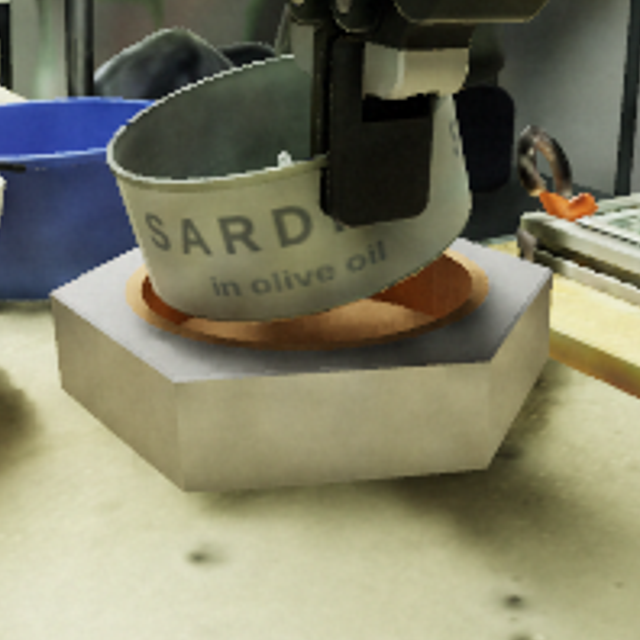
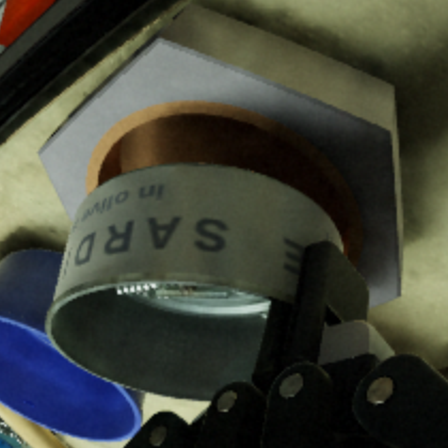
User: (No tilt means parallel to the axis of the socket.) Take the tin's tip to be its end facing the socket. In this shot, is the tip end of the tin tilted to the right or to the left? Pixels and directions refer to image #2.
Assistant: It's tilted to the left.

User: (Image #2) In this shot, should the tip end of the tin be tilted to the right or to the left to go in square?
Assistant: It should be tilted to the right.

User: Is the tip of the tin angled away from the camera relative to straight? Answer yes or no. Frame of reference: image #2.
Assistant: no

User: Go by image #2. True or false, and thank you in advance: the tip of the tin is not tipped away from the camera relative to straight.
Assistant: True

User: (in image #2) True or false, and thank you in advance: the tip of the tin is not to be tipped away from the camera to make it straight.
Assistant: False
